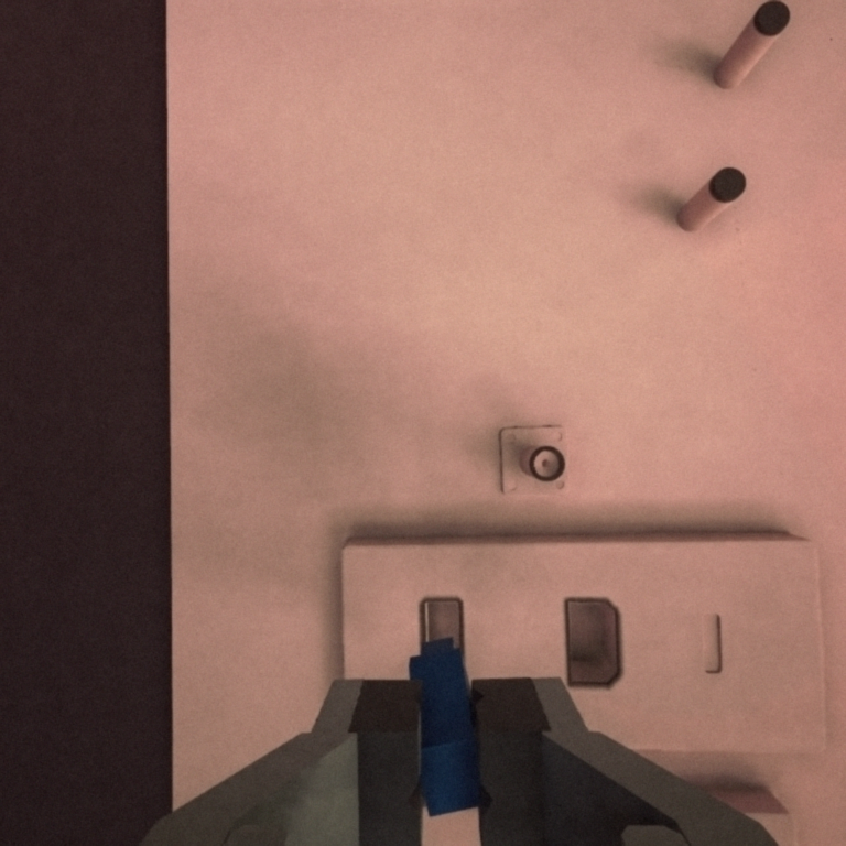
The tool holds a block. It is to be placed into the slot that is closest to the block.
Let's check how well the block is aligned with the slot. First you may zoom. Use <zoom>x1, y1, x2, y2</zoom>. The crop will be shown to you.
<zoom>290, 480, 600, 790</zoom>
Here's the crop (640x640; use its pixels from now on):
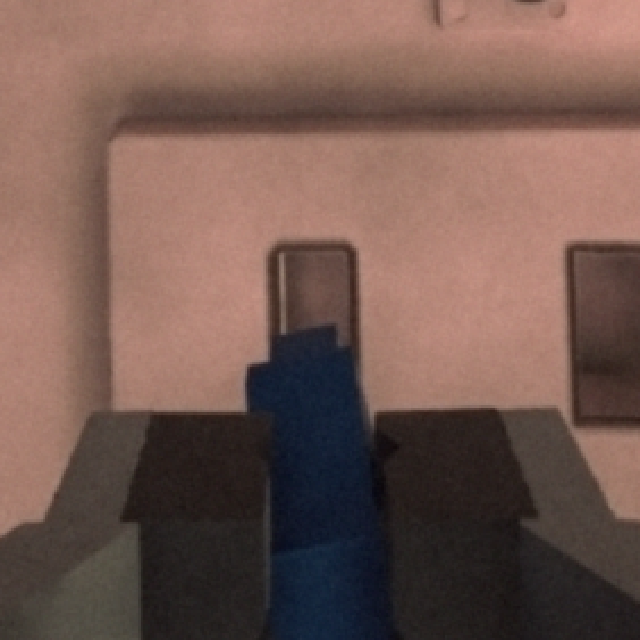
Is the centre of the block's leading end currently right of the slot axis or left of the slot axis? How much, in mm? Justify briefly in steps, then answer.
Leading end at (326, 422), slot at (315, 335)
Gap along the axis ≈ 26.4 mm
Pushed straight in, it lands at (326, 309)
Its miss has a component of 10.8 px right
Scale that way ≈ 8.25 px/mm
Offset = 10.8 / 8.25 = 1.3 mm
Final answer: right, 1.3 mm
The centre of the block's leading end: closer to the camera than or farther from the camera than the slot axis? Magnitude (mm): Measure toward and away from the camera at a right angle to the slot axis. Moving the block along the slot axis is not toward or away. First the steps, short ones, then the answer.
Leading end at (326, 422), slot at (315, 335)
Gap along the axis ≈ 26.4 mm
Pushed straight in, it lands at (326, 309)
Its miss has a component of 27.2 px closer to the camera
Scale that way ≈ 8.34 px/mm
Offset = 27.2 / 8.34 = 3.3 mm
Final answer: closer, 3.3 mm
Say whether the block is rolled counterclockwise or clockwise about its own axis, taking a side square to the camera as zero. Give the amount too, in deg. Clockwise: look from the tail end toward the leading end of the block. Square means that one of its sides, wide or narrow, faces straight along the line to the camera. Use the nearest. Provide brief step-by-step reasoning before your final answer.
Across its leading end, its midline runs from (293, 429) to (358, 414)
Square to the camera, that would run from (292, 422) to (359, 421)
So it's rolled about 12° counterclockwise
Final answer: counterclockwise, 12°
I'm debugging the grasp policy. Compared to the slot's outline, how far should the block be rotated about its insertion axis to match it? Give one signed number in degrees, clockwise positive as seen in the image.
13°
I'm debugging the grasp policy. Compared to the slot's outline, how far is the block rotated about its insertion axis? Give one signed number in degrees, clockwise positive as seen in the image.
-13°
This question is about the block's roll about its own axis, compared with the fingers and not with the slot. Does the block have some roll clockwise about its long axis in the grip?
no
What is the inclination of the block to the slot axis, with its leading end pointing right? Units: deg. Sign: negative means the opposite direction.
-1
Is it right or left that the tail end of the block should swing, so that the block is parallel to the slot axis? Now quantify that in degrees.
left, 1°
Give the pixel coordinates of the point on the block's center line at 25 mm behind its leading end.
(334, 603)
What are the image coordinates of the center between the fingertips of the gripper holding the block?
(325, 489)
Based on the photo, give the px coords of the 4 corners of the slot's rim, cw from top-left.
(278, 252), (348, 251), (353, 419), (282, 419)
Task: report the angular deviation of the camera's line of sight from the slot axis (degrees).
23°
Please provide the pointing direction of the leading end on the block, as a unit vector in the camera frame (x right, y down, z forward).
[0.03, 0.04, 1.00]
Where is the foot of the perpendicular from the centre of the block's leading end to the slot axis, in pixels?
(311, 456)
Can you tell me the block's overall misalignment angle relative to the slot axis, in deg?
2°
